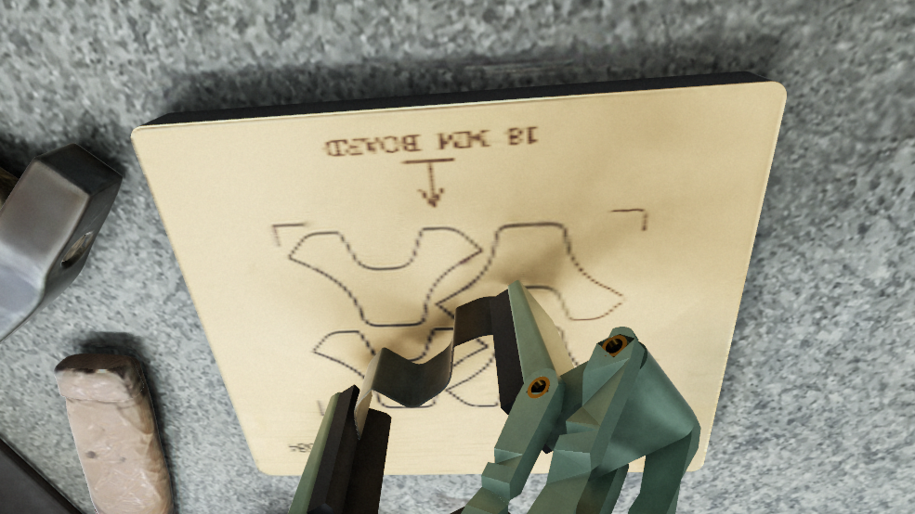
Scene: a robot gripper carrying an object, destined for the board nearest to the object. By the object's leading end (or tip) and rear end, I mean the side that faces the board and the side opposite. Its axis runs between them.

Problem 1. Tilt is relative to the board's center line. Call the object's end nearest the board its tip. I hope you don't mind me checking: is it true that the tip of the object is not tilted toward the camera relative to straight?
Yes
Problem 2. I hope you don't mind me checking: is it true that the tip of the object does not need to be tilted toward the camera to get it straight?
No
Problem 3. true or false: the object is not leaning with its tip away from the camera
false
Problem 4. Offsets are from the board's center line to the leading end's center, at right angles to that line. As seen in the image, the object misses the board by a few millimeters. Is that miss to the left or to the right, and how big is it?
To the left, 11.1 mm
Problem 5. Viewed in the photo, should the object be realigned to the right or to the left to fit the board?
Right
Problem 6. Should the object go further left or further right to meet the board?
right
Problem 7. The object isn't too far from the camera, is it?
Yes, it is.
